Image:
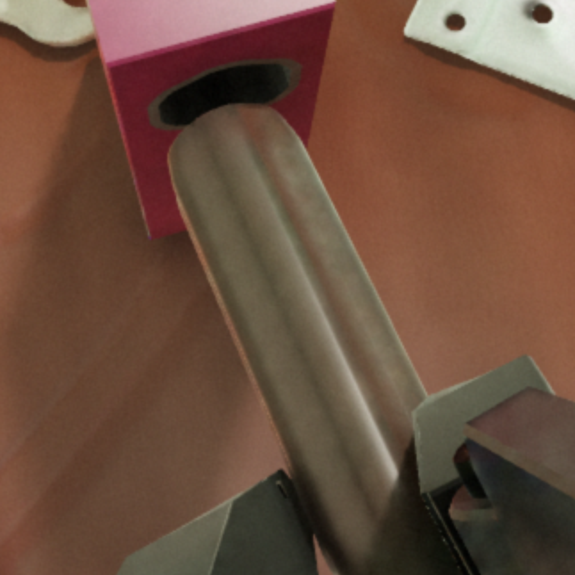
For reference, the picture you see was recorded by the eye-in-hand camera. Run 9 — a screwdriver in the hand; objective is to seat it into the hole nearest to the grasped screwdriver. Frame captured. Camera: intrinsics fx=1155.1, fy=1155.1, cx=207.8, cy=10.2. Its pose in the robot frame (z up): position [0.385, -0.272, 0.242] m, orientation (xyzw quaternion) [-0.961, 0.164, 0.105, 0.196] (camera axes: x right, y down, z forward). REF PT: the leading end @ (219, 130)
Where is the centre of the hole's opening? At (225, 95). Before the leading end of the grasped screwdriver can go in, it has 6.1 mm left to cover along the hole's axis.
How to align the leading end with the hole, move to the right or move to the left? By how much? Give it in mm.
2.4 mm right
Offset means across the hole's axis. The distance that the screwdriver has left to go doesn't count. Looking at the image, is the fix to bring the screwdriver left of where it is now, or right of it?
The fix is to bring it right.
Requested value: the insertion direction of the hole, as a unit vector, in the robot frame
[0.00, 1.00, 0.00]
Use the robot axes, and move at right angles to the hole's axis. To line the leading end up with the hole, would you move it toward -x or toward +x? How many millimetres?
1.9 mm +x
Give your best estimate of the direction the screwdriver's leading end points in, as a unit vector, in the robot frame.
[-0.15, 0.96, -0.25]
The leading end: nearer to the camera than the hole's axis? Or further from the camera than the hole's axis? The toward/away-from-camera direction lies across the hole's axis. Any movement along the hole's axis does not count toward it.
nearer
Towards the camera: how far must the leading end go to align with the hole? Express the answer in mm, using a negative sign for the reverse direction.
-3.0
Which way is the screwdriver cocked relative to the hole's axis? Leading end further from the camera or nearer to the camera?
further
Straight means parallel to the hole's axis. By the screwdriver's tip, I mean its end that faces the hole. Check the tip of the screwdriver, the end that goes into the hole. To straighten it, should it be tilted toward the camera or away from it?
Toward the camera
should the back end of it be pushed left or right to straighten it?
left
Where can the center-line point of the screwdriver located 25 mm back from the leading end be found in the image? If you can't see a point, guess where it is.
(282, 269)
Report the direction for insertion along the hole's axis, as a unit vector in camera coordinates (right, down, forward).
[-0.27, -0.87, 0.41]
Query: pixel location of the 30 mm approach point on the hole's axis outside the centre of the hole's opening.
(283, 282)
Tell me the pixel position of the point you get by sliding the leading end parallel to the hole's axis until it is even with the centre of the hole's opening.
(208, 94)
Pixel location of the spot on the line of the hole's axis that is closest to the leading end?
(236, 131)
